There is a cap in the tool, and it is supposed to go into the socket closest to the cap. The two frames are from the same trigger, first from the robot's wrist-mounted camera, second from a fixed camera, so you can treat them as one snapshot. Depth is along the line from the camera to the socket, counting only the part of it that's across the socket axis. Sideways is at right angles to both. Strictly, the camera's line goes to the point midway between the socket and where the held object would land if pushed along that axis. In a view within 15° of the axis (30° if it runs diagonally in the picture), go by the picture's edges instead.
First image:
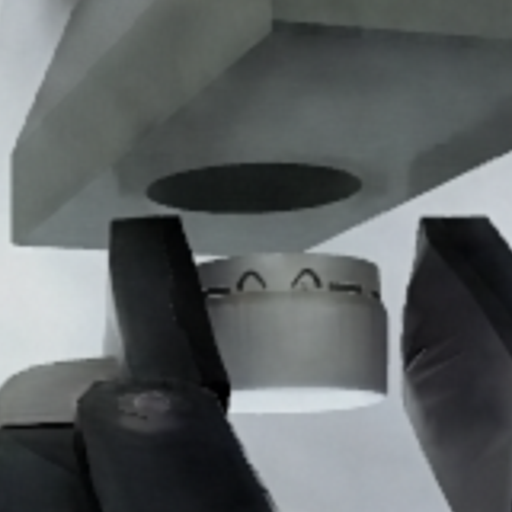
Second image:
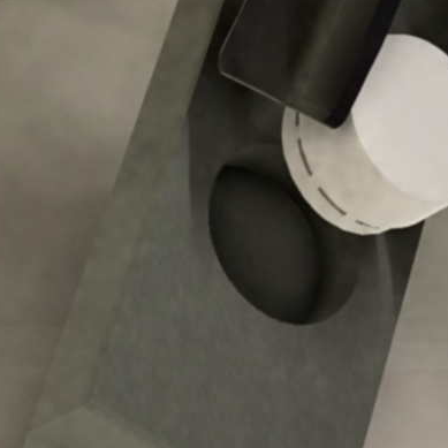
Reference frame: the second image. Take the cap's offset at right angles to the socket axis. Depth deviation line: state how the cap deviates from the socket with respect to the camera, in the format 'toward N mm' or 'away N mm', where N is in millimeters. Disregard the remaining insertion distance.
away 5.6 mm
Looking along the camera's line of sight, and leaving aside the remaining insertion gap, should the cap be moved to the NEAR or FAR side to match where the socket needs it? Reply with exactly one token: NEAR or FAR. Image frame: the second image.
NEAR
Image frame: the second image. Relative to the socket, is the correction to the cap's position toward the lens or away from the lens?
Toward the lens
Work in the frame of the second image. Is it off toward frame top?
Yes
